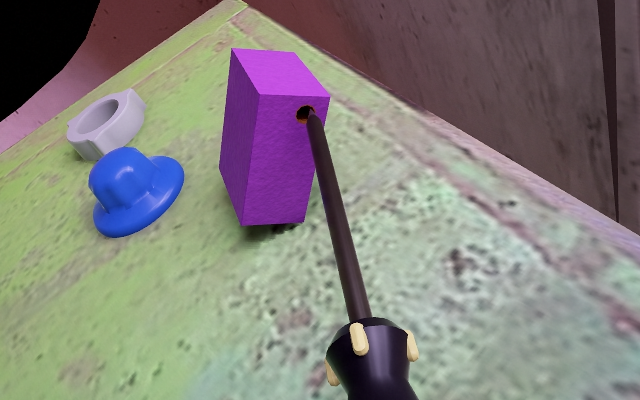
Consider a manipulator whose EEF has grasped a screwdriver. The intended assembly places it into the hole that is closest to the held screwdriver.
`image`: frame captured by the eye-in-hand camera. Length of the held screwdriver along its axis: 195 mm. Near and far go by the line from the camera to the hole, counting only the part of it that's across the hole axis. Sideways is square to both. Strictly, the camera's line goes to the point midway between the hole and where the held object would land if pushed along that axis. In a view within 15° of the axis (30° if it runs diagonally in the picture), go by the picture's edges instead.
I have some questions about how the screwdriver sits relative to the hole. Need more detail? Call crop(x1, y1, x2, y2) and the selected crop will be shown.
crop(270, 70, 370, 170)
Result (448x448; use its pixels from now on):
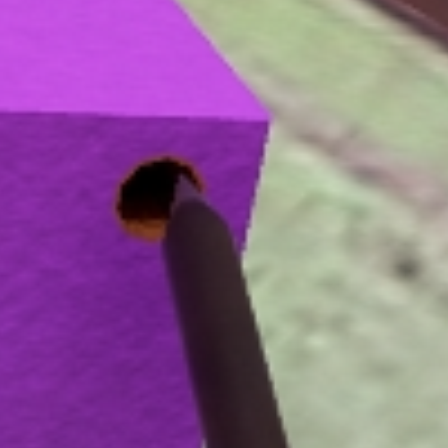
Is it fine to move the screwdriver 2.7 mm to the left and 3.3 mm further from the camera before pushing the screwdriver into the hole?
No. Tilt the screwdriver's tail end 13° to the right, pivoting on its leading end. Then make that move, and push it straight in.
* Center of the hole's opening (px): [159, 198]
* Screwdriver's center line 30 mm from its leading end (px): [235, 405]
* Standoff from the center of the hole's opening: 3.7 mm
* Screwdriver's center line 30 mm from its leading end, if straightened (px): [311, 350]
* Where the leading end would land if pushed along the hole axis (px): [165, 151]
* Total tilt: 13°
